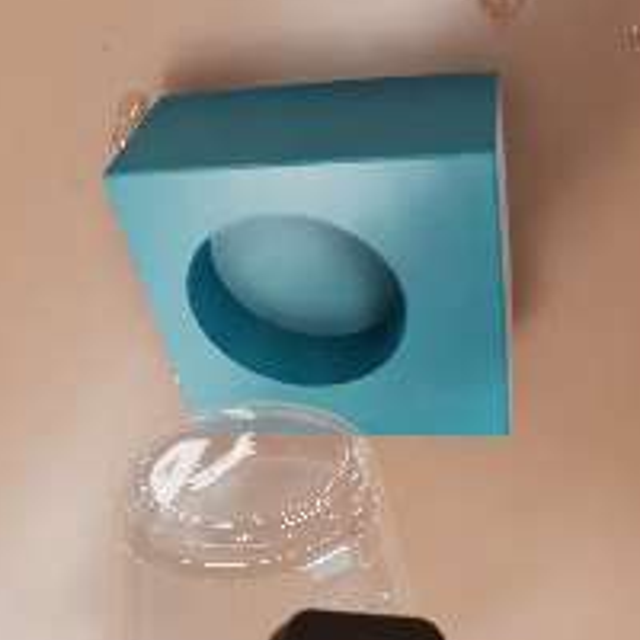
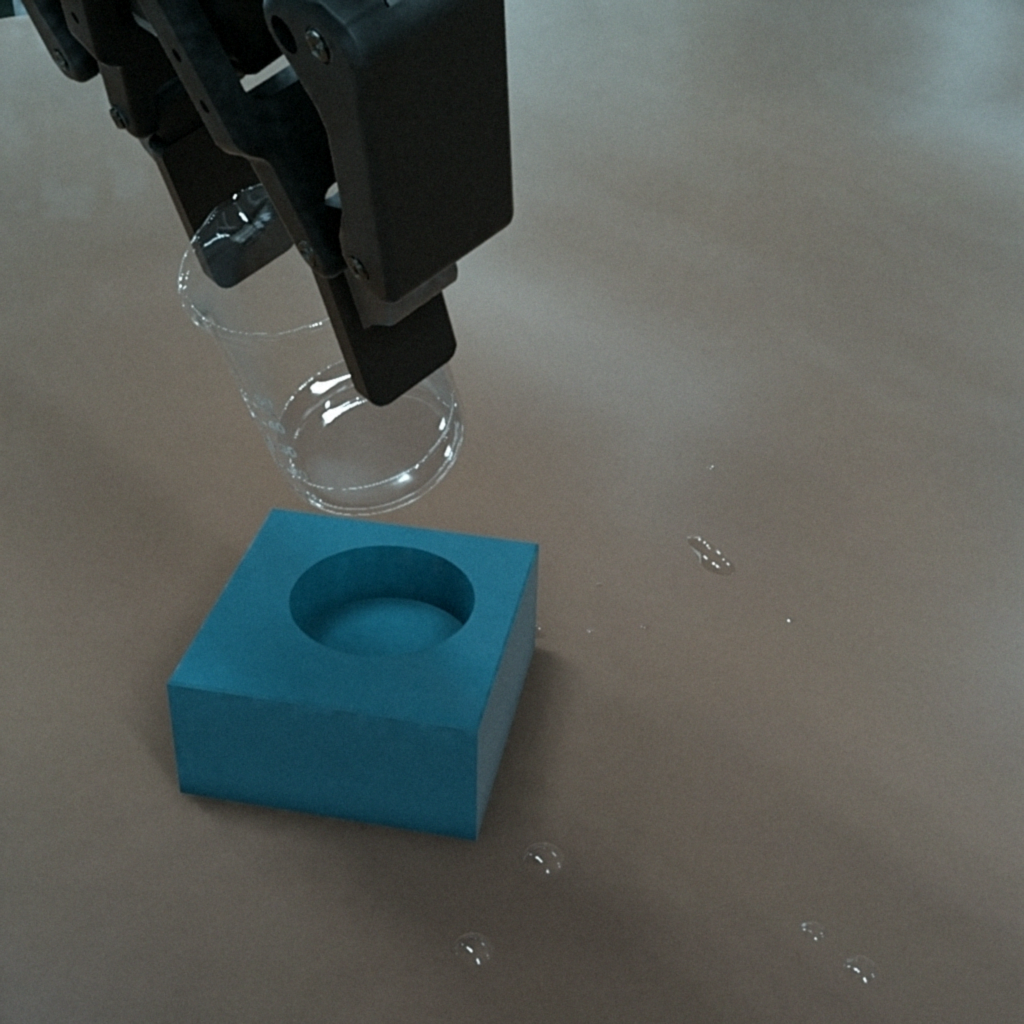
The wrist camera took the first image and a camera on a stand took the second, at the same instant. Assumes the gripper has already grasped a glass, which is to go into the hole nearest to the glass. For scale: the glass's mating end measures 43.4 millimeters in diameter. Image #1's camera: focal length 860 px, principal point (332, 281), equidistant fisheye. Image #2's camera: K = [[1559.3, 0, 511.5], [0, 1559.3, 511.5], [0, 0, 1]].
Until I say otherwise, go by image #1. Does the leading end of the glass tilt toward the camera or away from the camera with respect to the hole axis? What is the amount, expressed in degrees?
Toward, 1 degree

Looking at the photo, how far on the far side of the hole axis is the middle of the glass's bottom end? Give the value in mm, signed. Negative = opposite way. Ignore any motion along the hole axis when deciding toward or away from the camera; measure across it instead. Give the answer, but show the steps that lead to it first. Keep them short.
Image #1: leading end at (242, 468), hole at (294, 306)
Image #2: leading end at (378, 451), hole at (382, 598)
Let g be the gap along the axis, d the offset away from image #1's camera, and s the offset to the right in image #1
s ≈ 0.0 mm
In image #1 it looks 27.9 mm out along the axis: 0.67 g + 0.74 d = 27.9
In image #2 it looks 0.0 mm across the axis (right is positive): -0.76 d - 0.65 s = 0.0
Solving: g = 41.6 mm, d = 0.0 mm
So: 0.0

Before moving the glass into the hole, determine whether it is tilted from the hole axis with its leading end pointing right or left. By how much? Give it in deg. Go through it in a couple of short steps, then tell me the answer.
Leading end at (242, 468)
20 mm back along its center line: (259, 577)
If it were straight, that would be at (210, 568)
The difference has a component of 49.1 px right
At about 6.65 px/mm, that's 49.1 / 6.65 = 7.4 mm
Its back end leans asin(7.4 / 20) = 22° that way, so its leading end points left
So: Left, 22 degrees
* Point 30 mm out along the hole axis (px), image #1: (258, 417)
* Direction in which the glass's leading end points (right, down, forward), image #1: [-0.18, -0.71, 0.68]
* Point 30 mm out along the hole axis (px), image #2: (379, 493)
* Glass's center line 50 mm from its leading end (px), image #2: (309, 289)
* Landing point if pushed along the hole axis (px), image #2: (382, 598)
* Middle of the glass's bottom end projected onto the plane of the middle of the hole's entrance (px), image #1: (294, 306)

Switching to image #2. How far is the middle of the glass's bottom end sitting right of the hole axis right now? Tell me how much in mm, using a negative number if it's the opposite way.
0.0

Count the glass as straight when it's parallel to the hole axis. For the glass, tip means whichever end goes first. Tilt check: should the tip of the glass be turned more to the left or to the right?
left

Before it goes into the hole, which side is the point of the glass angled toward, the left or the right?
It's angled toward the right.
